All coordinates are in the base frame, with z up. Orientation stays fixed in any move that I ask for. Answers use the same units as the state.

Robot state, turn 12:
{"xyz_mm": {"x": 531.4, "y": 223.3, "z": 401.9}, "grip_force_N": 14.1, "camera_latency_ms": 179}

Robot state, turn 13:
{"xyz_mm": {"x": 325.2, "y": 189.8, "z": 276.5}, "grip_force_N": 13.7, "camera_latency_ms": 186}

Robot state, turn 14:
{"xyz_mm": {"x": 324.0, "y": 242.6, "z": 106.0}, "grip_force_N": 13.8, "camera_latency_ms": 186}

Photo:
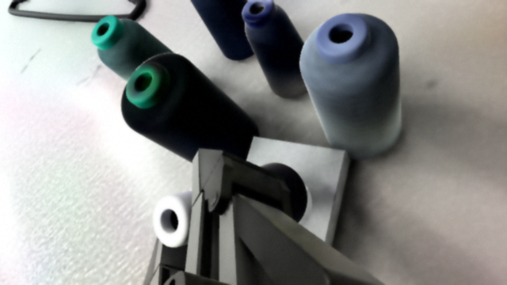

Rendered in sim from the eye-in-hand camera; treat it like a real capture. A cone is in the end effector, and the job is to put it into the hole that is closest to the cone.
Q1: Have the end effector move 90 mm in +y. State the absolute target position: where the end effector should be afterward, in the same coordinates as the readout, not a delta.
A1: {"x": 324.0, "y": 332.6, "z": 106.0}
